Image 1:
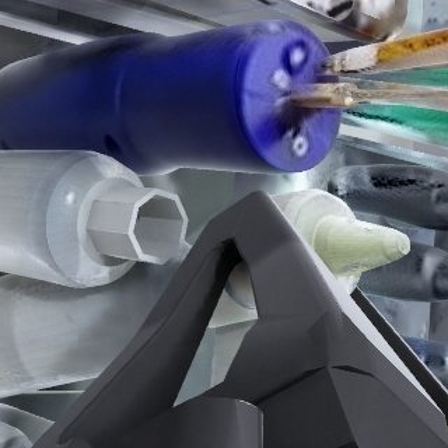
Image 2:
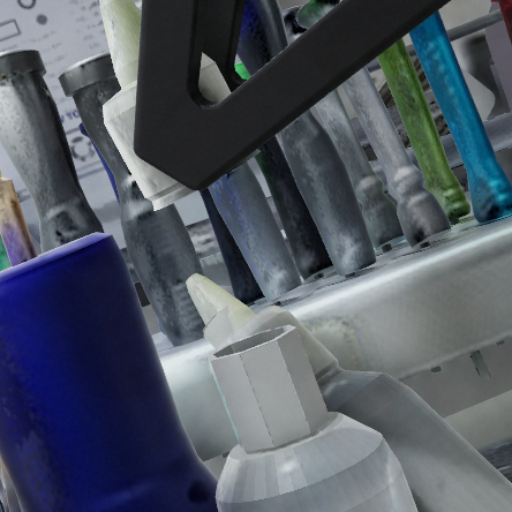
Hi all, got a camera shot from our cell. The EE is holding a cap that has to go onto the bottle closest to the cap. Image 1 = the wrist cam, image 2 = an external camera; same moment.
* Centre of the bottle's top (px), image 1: [158, 226]
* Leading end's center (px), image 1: [253, 253]
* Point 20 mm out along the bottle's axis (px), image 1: [213, 232]
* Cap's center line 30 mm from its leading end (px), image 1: [362, 242]
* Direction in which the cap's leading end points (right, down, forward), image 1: [-0.64, 0.25, 0.72]
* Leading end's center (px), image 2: [206, 180]
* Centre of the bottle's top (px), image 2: [250, 342]
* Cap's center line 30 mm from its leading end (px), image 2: [128, 37]
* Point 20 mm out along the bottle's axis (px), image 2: [212, 242]
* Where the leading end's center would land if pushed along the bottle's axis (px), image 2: [264, 334]
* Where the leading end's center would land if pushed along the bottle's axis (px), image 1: [164, 242]
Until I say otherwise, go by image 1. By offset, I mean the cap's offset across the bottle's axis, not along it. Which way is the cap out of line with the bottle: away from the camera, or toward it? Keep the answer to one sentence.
It is out of line away from the camera.
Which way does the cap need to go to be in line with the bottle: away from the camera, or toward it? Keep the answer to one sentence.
It needs to go toward the camera.
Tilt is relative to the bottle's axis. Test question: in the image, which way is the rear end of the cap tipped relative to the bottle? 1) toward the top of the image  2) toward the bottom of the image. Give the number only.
1
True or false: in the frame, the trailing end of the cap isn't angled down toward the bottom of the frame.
True
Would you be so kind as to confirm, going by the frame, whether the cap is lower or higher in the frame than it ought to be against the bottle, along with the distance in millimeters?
Lower, 3.6 mm
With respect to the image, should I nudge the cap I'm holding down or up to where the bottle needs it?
up
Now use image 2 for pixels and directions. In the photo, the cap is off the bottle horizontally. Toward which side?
The right side
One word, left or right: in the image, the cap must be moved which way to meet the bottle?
left
